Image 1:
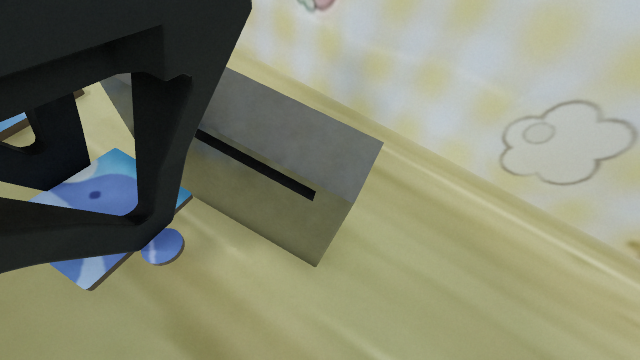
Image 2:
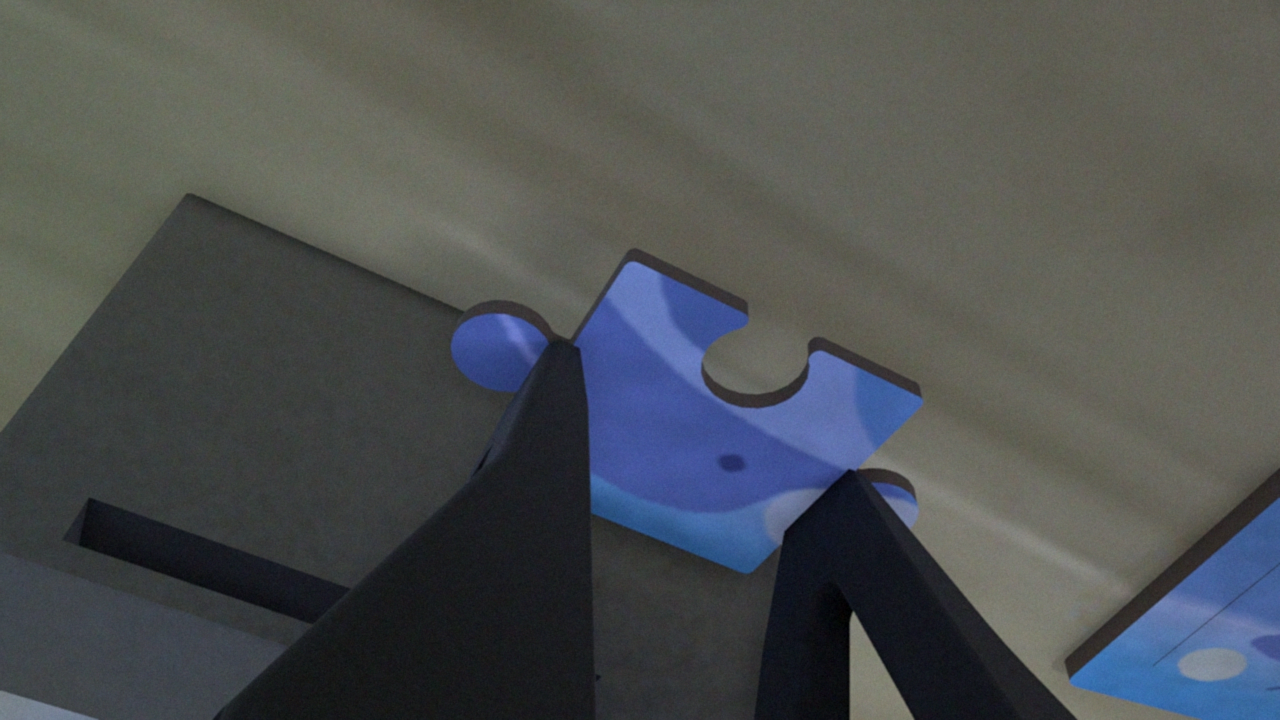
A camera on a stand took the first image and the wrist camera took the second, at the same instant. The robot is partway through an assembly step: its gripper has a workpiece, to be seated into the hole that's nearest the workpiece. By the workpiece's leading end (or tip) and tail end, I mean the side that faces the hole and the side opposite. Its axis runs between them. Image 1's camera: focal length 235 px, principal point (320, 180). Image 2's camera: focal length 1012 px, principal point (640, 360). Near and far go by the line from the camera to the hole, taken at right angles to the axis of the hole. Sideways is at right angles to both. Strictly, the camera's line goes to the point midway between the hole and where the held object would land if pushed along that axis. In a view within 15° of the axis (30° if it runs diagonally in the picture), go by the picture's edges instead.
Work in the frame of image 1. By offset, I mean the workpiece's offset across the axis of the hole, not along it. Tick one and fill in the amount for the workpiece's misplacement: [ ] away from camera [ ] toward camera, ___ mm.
Away from camera, 32.8 mm

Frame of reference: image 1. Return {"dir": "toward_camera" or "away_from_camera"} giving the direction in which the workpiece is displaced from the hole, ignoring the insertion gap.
{"dir": "away_from_camera"}

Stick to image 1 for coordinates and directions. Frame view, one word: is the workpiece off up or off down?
up

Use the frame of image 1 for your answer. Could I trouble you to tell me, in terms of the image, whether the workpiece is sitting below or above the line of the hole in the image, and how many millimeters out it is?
Above, 11.4 mm
